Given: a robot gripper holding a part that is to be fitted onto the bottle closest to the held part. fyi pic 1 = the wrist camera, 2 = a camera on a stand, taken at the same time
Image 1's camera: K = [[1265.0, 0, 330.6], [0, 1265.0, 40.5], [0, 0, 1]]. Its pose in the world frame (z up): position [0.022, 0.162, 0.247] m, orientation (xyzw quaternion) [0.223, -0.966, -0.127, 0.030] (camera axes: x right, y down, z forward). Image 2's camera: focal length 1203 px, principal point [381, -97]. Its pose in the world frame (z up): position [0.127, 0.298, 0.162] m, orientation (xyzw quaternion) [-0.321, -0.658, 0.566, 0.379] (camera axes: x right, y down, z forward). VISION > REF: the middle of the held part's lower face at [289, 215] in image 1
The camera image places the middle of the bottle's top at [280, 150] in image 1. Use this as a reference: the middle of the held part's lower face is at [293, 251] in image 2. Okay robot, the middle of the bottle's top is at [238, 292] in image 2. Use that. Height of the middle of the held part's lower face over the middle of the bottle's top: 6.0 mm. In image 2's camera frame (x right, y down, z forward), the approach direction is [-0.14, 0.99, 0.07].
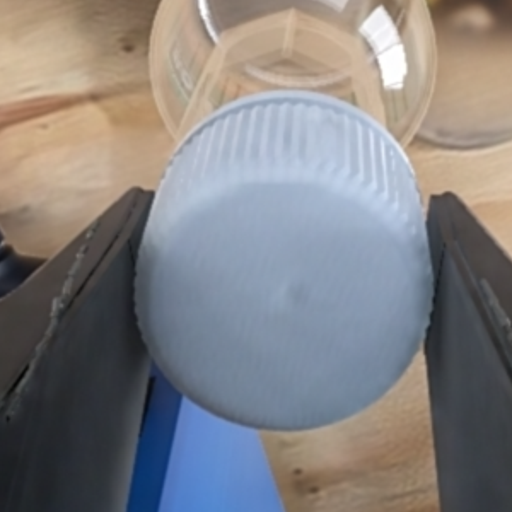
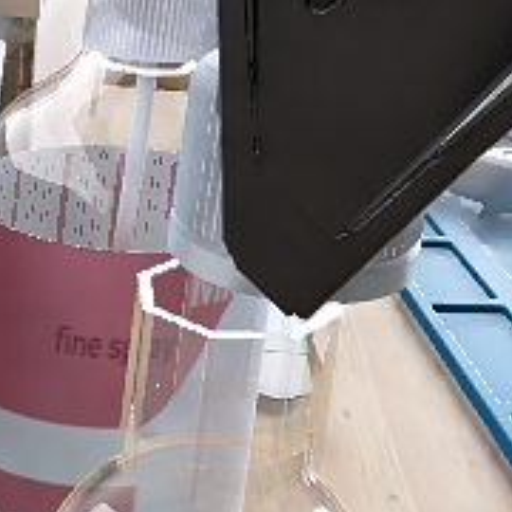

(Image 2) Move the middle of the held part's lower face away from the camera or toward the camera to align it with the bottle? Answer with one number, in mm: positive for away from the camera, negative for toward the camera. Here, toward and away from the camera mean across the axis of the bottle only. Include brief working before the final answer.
Image 2: leading end at [293, 251], bottle at [238, 292]
Image 1: leading end at [289, 215], bottle at [280, 150]
Let g be the gap along the axis, d the offset away from image 2's camera, and s the offset to the right in image 2
s ≈ 6.2 mm
In image 2 it looks 5.6 mm out along the axis: 0.92 g + 0.39 d - 0.01 s = 5.6
In image 1 it looks 1.9 mm across the axis (right is positive): 0.97 d + 0.24 s = 1.9
Solving: g = 6.0 mm, d = 0.4 mm
Answer: -0.4
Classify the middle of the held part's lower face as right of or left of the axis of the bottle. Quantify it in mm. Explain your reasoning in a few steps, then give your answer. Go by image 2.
Leading end at [293, 251], bottle at [238, 292]
Gap along the axis ≈ 6.0 mm
Pushed straight on, it lands at [286, 296]
Its miss has a component of 48.6 px right
Scale that way ≈ 7.86 px/mm
Offset = 48.6 / 7.86 = 6.2 mm
Answer: 6.2 mm right
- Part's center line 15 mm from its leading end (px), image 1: [285, 269]
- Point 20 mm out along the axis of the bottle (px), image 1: [273, 213]
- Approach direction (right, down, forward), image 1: [0.00, -0.26, 0.97]
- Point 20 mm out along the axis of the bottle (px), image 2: [258, 139]
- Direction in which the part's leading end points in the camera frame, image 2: [-0.14, 0.99, 0.07]
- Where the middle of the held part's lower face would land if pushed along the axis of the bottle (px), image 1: [290, 196]
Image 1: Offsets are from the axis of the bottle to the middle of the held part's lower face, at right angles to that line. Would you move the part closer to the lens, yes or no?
Yes
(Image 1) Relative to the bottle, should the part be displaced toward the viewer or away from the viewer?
Toward the viewer
